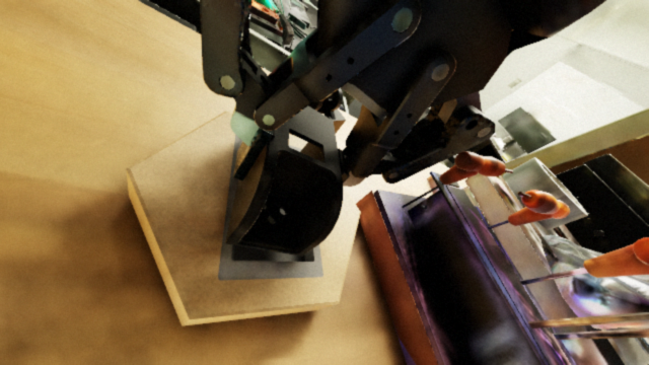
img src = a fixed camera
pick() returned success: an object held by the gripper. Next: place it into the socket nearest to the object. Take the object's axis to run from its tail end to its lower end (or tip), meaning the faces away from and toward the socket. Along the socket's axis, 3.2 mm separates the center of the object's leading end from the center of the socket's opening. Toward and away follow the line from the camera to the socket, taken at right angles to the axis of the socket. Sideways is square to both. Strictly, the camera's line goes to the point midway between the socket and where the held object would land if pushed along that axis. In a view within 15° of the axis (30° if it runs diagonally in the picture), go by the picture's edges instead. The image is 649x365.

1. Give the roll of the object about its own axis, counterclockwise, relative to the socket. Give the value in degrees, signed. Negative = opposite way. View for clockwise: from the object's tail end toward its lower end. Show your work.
Across its lower end, its midline runs from (238, 178) to (302, 199)
Matched to the socket, that would run from (238, 181) to (302, 196)
So it's rolled about 5° clockwise
So: -5

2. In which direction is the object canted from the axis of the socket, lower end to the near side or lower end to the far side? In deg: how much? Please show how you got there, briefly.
If it were straight, the object would be seen about 39° from end-on
It's seen about 42° from end-on
Its tail end leans 42 - 39 = 3° to the far side, so its lower end points to the near side
So: 3° to the near side

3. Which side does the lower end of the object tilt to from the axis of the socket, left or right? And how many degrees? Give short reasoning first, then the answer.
Lower end at (273, 189)
30 mm back along its center line: (296, 163)
If it were straight, that would be at (293, 162)
The difference has a component of 2.9 px right
At about 1.79 px/mm, that's 2.9 / 1.79 = 1.6 mm
Its tail end leans asin(1.6 / 30) = 3° that way, so its lower end points left
So: 3° left

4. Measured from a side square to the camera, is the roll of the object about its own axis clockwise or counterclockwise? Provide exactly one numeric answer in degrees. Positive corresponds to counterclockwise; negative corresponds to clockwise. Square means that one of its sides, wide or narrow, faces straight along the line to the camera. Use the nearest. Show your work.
Across its lower end, its midline runs from (238, 178) to (302, 199)
Square to the camera, that would run from (246, 166) to (298, 211)
So it's rolled about 29° counterclockwise
So: 29

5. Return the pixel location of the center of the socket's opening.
(276, 195)

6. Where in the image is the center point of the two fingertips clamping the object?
(276, 183)

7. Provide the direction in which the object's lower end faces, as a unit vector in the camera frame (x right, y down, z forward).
[-0.60, 0.52, 0.61]

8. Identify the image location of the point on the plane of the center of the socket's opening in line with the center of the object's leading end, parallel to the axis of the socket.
(271, 192)
